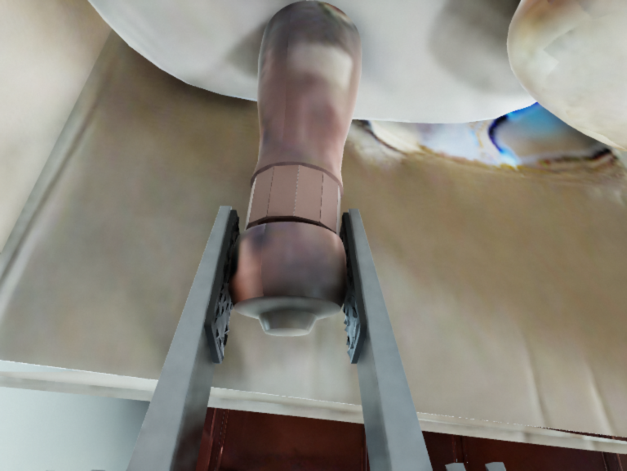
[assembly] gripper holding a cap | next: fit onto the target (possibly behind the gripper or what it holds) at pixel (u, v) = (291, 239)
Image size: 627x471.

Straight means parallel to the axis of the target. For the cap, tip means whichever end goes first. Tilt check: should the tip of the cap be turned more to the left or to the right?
right

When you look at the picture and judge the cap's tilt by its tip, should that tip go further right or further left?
The tip should go further right.

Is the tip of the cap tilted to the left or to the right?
The tip is tilted to the left.
